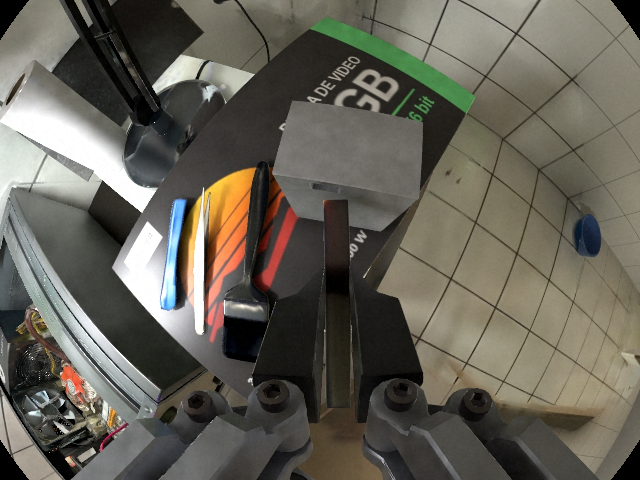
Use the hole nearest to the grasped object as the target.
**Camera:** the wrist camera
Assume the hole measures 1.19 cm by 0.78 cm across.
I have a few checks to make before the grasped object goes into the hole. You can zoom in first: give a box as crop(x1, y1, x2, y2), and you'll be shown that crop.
crop(270, 130, 410, 270)
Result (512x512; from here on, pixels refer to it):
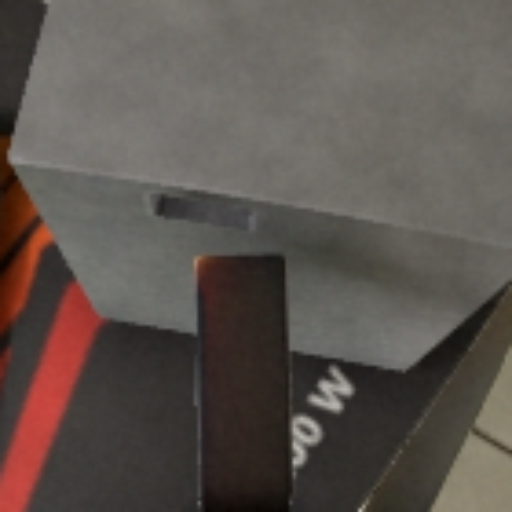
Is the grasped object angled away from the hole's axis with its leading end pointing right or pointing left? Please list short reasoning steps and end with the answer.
Leading end at (240, 259)
20 mm back along its center line: (244, 436)
If it were straight, that would be at (208, 433)
The difference has a component of 35.6 px right
At about 9.11 px/mm, that's 35.6 / 9.11 = 3.9 mm
Its tail end leans asin(3.9 / 20) = 11° that way, so its leading end points left
=> Left
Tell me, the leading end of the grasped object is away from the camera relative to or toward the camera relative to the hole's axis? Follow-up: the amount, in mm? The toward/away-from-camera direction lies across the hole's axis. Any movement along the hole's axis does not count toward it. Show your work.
Leading end at (240, 259), hole at (204, 213)
Gap along the axis ≈ 3.8 mm
Pushed straight in, it lands at (245, 228)
Its miss has a component of 7.4 px away from the camera
Scale that way ≈ 2.76 px/mm
Offset = 7.4 / 2.76 = 2.7 mm
=> 2.7 mm away
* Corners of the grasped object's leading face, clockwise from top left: (194, 253), (286, 251), (283, 265), (196, 267)
